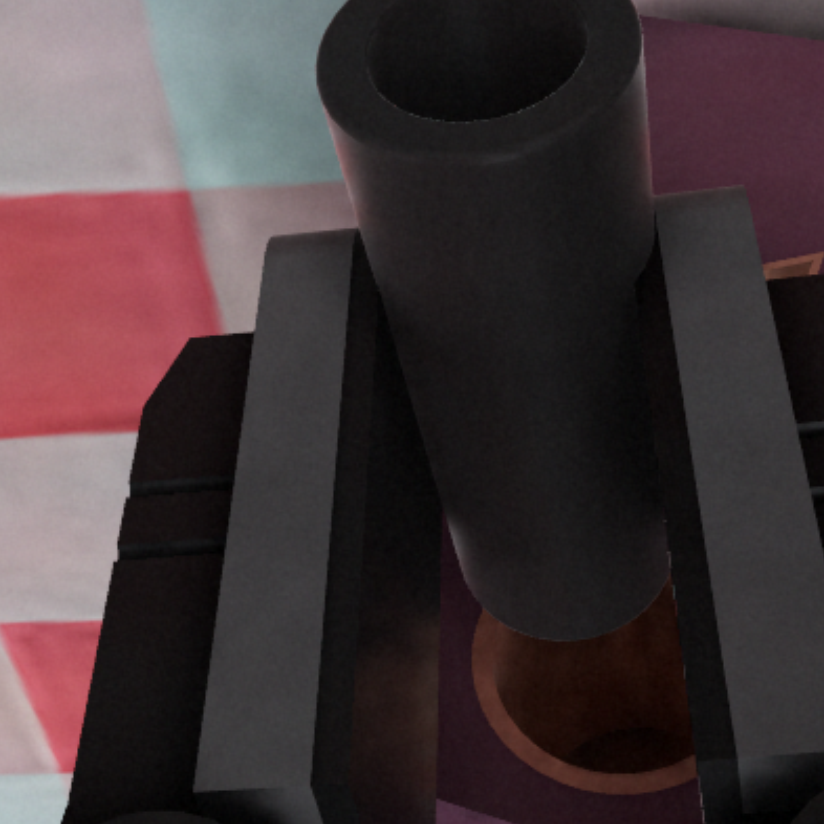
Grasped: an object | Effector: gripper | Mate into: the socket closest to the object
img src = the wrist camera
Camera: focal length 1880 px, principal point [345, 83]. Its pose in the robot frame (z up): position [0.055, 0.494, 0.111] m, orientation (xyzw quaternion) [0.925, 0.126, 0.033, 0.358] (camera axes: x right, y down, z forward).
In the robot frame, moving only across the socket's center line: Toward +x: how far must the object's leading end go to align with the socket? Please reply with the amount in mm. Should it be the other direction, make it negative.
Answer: +2.2
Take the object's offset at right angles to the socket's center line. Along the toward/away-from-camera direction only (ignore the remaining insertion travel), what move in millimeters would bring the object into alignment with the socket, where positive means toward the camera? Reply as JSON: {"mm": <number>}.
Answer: {"mm": 0.7}
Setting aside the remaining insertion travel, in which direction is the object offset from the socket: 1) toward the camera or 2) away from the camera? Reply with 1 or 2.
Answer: 2
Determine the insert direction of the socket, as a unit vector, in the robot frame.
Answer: [0.41, -0.91, 0.00]
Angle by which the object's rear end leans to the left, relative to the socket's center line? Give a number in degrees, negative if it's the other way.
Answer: +1
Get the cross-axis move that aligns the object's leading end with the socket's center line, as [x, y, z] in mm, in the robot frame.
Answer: [2.2, 1.0, 0.6]
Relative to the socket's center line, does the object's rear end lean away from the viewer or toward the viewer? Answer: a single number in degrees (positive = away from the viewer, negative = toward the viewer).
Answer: -1
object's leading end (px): [567, 551]
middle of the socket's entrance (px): [619, 653]
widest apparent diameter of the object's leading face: 216 px
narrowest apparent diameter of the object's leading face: 185 px
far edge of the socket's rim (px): [602, 544]
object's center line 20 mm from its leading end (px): [532, 357]
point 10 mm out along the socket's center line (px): [608, 570]
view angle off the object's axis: 33°
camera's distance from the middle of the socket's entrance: 13.6 cm
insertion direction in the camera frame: [0.17, 0.73, 0.66]
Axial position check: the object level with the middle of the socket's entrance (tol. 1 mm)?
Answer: no
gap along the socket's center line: 11.7 mm
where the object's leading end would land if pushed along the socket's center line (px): [582, 648]
